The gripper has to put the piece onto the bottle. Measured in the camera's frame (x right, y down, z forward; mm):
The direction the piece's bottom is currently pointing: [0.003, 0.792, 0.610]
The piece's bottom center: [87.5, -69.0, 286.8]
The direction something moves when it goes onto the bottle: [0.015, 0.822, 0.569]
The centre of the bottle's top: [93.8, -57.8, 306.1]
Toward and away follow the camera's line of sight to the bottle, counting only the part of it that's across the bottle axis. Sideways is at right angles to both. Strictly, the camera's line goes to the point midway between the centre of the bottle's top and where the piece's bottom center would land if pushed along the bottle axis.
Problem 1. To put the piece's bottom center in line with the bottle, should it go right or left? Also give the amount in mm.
3 mm right
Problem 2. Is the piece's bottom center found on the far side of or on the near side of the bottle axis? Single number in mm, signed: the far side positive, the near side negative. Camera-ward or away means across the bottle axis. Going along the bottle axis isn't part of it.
-11
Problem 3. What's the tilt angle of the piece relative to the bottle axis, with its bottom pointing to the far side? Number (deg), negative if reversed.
2.6
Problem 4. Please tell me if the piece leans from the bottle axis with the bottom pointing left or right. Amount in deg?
1.5° left
